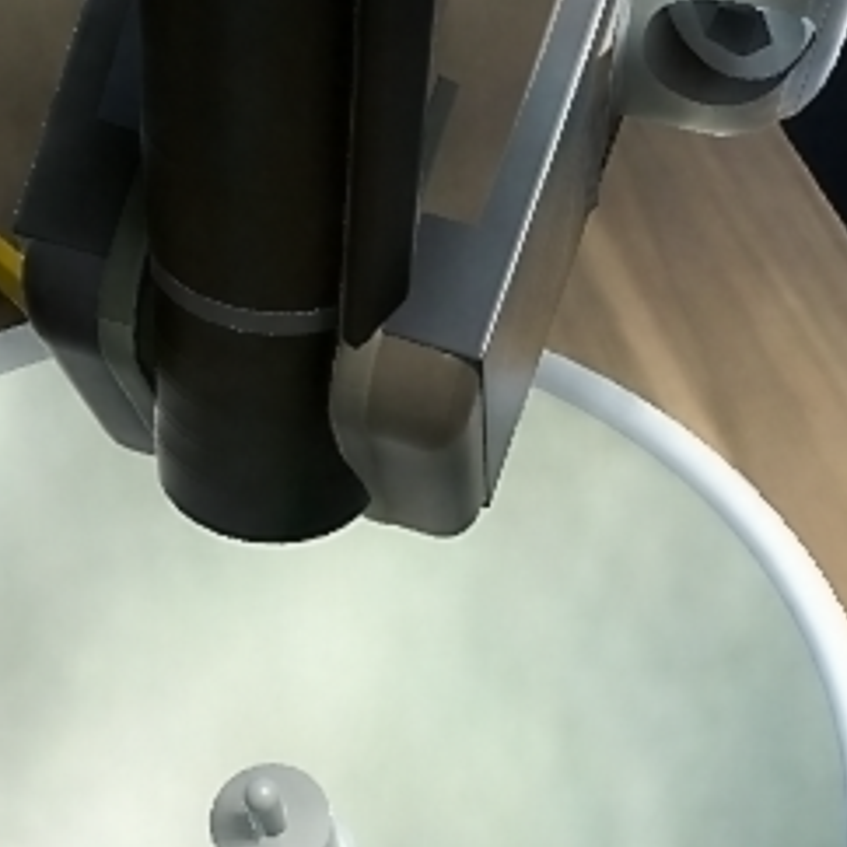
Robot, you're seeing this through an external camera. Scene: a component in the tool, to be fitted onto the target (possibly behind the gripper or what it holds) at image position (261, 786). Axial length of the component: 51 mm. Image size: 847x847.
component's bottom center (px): (269, 467)
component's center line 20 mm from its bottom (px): (276, 119)
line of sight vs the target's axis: 35.0°
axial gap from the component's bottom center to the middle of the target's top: 26.4 mm
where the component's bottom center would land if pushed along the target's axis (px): (268, 750)

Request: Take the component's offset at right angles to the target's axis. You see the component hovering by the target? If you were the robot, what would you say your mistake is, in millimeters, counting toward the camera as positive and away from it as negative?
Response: -3.1 mm

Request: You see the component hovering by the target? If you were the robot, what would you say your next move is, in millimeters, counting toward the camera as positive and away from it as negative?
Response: +3.1 mm

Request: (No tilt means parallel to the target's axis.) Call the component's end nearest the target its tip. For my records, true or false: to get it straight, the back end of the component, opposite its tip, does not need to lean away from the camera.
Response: True
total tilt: 2.9°
